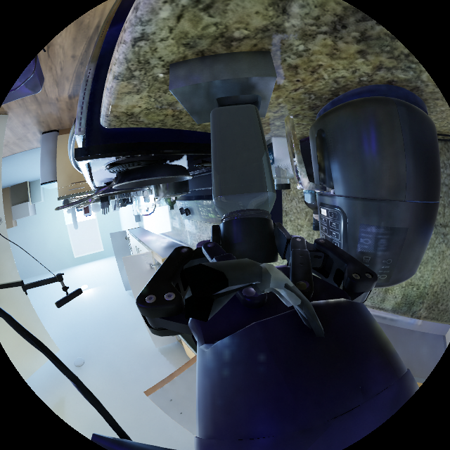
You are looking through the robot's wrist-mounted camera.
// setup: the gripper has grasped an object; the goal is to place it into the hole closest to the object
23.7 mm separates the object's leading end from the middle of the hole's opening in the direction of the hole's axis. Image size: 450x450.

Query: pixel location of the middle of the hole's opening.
(238,105)
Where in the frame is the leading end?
(235,120)
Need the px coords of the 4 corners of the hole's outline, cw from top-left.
(212,98), (262,94), (259,112), (219,115)
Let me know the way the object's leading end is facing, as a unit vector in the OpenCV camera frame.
[-0.06, -0.98, 0.21]
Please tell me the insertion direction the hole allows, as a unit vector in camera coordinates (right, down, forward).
[-0.08, -0.97, -0.21]
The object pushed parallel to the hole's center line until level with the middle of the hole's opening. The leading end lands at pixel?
(233,104)
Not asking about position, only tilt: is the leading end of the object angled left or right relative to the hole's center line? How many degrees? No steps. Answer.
left, 2°
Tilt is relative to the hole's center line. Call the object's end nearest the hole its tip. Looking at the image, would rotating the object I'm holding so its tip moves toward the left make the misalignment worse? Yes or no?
Yes
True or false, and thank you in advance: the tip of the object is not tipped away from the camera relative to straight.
False
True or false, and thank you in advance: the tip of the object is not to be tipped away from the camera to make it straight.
True
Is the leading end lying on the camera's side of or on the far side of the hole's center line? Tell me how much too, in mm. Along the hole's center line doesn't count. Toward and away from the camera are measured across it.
Unclear from this view: somewhere between 13 mm to the camera's side and 0 mm. A closer look or another angle would help.
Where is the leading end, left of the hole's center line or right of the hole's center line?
left
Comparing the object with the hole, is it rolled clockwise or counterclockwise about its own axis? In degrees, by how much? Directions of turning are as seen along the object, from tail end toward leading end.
clockwise, 2°
